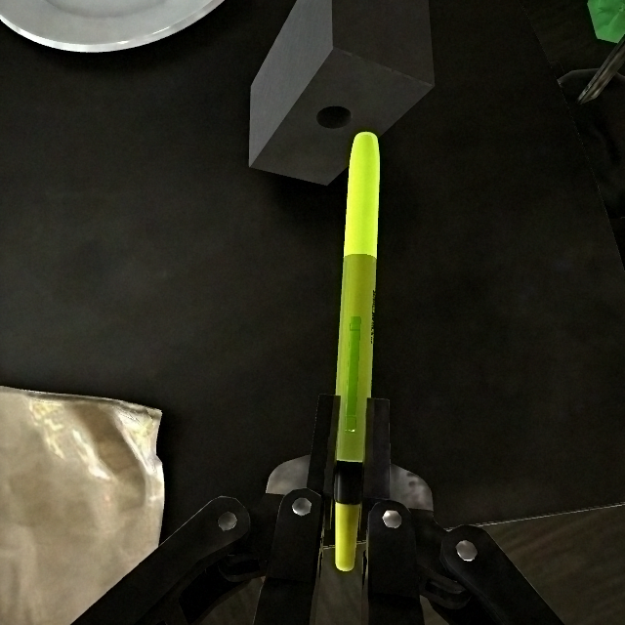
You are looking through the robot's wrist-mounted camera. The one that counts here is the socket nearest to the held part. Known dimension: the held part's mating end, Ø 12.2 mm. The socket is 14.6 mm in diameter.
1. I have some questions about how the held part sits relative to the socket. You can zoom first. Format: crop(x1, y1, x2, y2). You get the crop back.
crop(260, 60, 460, 260)
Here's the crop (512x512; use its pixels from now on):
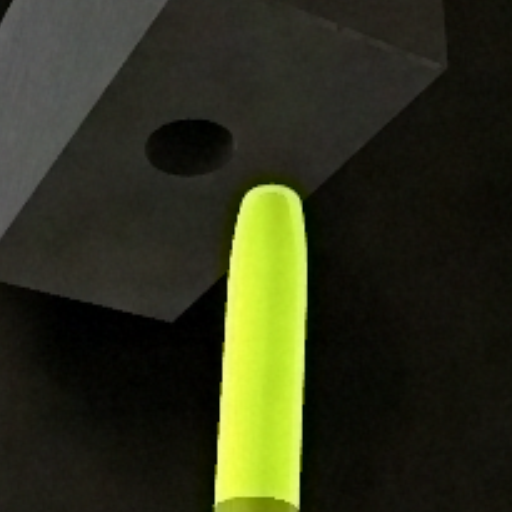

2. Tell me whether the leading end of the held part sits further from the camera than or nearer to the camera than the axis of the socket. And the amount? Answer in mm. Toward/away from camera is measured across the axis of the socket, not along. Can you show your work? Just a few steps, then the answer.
Leading end at (271, 197), socket at (190, 148)
Gap along the axis ≈ 10.1 mm
Pushed straight in, it lands at (269, 140)
Its miss has a component of 2.9 px nearer to the camera
Scale that way ≈ 3.95 px/mm
Offset = 2.9 / 3.95 = 0.7 mm
Final answer: nearer, 0.7 mm

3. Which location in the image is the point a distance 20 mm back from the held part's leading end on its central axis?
(265, 315)

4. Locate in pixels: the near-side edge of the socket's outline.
(187, 118)

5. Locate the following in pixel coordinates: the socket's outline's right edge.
(236, 145)

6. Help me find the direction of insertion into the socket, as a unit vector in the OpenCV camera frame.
[-0.01, -0.97, 0.23]

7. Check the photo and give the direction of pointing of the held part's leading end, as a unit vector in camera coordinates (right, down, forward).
[0.07, -0.98, 0.20]

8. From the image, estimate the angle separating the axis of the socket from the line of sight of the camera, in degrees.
55°

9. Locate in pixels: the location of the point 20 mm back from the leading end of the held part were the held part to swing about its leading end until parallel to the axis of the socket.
(276, 314)
